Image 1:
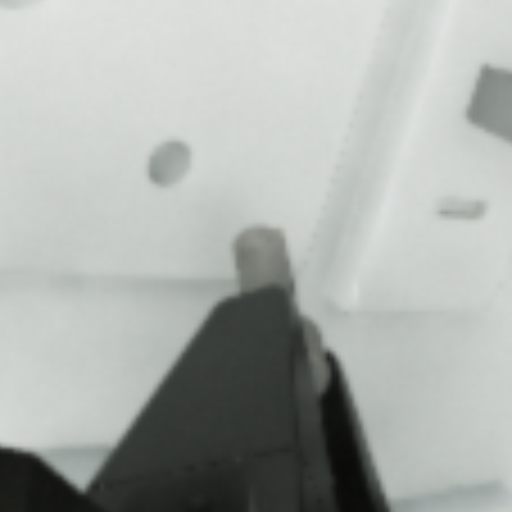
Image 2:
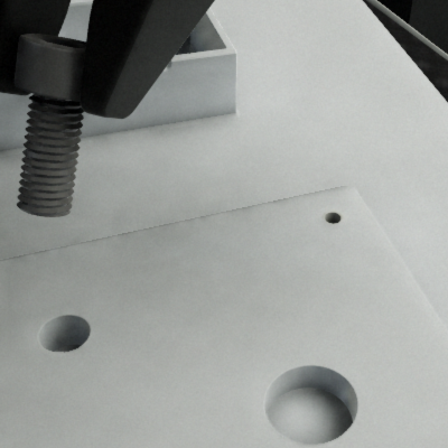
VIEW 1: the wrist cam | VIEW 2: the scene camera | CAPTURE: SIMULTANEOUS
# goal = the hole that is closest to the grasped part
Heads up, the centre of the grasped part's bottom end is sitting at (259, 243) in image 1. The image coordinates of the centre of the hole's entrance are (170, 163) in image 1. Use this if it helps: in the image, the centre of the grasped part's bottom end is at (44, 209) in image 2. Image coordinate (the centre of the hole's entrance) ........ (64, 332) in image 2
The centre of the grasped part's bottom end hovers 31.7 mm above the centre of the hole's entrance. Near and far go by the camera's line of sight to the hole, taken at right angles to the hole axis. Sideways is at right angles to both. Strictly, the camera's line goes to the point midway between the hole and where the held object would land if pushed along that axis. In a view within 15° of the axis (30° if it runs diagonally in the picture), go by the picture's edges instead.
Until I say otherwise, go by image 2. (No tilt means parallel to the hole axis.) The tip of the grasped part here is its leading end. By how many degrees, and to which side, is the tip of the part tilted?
16° to the left

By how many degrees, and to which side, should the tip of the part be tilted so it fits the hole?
16° to the right

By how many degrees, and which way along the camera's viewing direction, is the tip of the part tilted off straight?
23° toward the camera

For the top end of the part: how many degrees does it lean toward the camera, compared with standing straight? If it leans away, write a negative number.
-23°

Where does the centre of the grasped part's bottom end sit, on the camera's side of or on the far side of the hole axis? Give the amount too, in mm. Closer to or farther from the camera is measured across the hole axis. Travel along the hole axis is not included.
Far side, 0.4 mm

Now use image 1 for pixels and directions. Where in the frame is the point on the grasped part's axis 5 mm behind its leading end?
(263, 266)

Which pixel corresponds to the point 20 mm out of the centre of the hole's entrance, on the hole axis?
(226, 210)

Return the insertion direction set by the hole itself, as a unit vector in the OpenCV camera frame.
[-0.50, -0.38, 0.77]

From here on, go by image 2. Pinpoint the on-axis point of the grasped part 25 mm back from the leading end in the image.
(62, 61)

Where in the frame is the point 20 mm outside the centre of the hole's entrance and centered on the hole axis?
(49, 260)

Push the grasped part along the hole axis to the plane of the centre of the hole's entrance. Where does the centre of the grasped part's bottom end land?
(68, 330)

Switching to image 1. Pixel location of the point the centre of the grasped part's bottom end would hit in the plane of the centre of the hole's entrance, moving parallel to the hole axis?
(166, 165)

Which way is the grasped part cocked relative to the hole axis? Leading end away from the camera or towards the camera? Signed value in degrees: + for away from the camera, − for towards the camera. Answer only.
5

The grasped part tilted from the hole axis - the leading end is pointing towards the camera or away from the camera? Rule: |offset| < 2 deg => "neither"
Away
